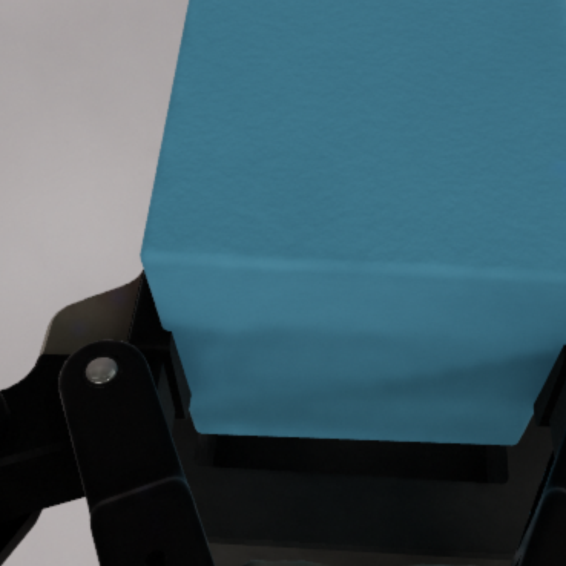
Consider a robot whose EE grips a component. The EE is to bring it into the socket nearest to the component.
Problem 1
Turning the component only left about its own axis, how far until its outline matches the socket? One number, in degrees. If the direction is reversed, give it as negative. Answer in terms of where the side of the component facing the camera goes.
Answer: 1.4
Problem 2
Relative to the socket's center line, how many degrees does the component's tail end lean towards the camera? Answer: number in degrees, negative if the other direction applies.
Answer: 8.8
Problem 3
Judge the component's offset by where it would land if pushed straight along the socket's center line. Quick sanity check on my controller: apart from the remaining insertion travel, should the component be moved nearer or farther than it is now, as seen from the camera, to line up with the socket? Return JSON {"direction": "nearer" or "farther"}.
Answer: {"direction": "farther"}
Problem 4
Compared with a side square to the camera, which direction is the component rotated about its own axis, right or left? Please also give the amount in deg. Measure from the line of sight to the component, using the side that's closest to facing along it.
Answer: right, 2.5 degrees
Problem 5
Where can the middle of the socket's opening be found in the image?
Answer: (358, 345)
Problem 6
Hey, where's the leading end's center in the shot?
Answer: (362, 300)
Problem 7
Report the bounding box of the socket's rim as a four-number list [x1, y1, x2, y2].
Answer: [192, 231, 509, 484]
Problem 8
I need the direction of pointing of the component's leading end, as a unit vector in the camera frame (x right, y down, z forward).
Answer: [-0.06, 0.52, 0.85]
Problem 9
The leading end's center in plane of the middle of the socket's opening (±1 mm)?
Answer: no
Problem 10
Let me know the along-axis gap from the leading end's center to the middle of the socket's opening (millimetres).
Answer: 20 mm
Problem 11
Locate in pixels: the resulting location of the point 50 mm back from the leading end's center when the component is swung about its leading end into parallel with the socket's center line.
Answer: (377, 103)
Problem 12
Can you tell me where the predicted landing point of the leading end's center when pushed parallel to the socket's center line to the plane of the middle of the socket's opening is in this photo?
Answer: (357, 358)
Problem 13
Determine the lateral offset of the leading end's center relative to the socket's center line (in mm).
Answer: 4 mm
